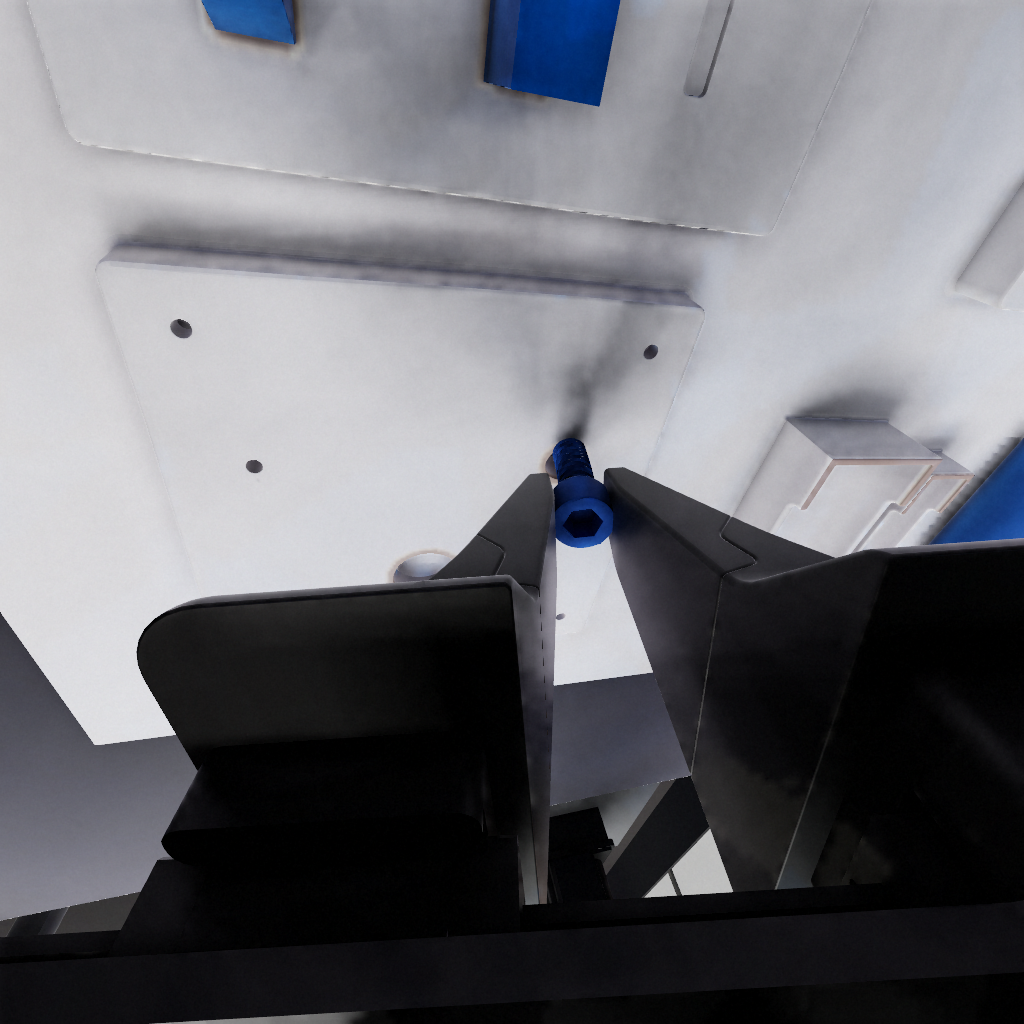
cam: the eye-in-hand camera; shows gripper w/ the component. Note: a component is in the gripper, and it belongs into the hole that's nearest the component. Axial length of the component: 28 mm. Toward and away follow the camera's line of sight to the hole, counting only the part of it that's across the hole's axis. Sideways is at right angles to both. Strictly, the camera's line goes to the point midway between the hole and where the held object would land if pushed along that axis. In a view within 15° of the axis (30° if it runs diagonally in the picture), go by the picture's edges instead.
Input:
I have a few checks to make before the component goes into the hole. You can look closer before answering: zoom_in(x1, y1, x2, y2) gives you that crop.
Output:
zoom_in(480, 330, 690, 540)
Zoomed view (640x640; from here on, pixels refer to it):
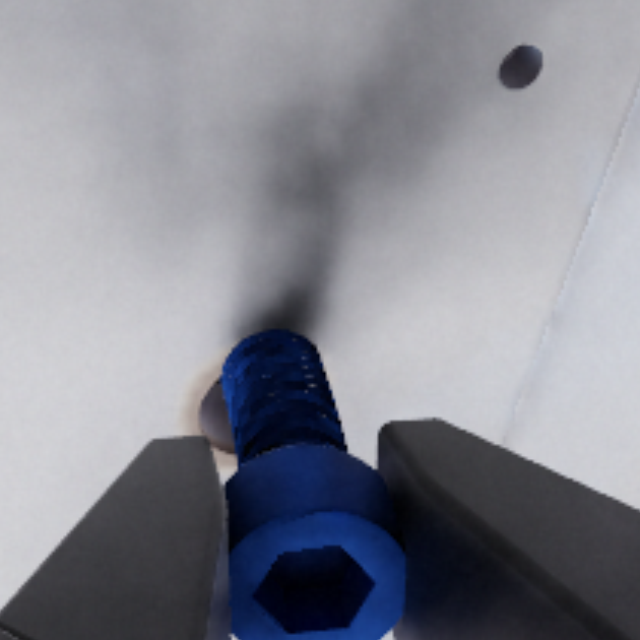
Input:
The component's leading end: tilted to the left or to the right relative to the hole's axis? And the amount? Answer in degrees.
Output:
right, 9°
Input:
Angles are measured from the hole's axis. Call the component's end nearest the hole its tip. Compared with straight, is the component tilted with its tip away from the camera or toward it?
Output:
It's tilted with its tip away from the camera.
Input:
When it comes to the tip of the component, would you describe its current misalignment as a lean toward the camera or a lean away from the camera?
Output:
Away
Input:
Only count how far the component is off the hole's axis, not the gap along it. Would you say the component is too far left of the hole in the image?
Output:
No
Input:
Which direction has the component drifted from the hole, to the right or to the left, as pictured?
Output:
It has drifted to the right.
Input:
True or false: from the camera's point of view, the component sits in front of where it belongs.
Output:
True
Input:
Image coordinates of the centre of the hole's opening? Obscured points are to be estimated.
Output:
x=252, y=408
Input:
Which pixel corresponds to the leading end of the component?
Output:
x=271, y=371
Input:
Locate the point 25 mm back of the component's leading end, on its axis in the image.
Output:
x=309, y=561
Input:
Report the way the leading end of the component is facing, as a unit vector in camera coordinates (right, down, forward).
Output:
[-0.01, -0.59, 0.81]
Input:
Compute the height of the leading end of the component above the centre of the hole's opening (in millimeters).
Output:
2.2 mm
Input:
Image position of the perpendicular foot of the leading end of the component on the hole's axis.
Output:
x=260, y=424
